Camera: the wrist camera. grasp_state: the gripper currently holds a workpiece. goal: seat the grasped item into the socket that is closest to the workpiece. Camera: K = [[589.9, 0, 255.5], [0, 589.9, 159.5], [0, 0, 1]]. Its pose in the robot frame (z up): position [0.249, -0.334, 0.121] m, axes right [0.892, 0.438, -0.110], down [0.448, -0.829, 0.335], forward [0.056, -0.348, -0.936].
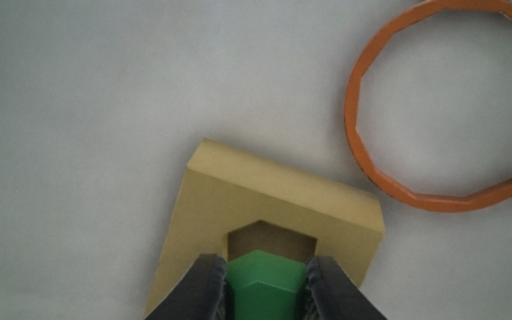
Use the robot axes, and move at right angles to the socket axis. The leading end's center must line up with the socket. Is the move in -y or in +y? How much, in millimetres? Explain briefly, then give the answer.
Move right ≈ 0.0 mm, along [0.95, 0.30, 0.00]
Move away from the camera ≈ -0.3 mm, along [0.30, -0.95, 0.00]
y: 0.0 × 0.3 + -0.3 × -0.95 = 0.3 mm
Answer: +y, 0.3 mm
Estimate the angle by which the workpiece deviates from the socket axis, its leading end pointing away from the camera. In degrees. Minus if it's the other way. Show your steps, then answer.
If it were straight, the workpiece would be seen about 32° from end-on
It's seen about 22° from end-on
Its rear end leans 32 - 22 = 10° toward the camera, so its leading end points away from the camera
Answer: 10
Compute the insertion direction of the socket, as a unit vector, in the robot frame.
[0.00, 0.00, -1.00]
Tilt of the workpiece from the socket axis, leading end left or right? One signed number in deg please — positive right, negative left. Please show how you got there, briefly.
Leading end at [263, 280]
10 mm back along its center line: [263, 300]
If it were straight, that would be at [258, 306]
The difference has a component of 3.4 px right
At about 4.94 px/mm, that's 3.4 / 4.94 = 0.7 mm
Its rear end leans asin(0.7 / 10) = 4° that way, so its leading end points left
Answer: -4
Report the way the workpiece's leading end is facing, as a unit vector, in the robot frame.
[-0.02, -0.18, -0.98]
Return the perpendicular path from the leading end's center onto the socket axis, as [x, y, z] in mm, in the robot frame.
[-0.1, 0.3, 0.0]
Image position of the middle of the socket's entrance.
[267, 261]
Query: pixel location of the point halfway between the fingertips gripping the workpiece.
[265, 293]
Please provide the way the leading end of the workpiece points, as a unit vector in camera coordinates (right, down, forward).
[0.01, -0.18, 0.98]
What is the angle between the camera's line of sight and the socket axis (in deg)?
30°
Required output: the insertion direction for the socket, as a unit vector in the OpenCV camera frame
[0.11, -0.33, 0.94]
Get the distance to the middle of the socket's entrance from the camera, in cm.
13.8 cm
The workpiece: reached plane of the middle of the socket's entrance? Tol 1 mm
No
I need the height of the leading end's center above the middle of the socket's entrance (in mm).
7.9 mm
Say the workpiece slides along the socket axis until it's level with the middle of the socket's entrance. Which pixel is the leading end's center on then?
[266, 262]
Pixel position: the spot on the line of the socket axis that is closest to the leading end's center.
[263, 279]
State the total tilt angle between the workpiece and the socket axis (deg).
11°
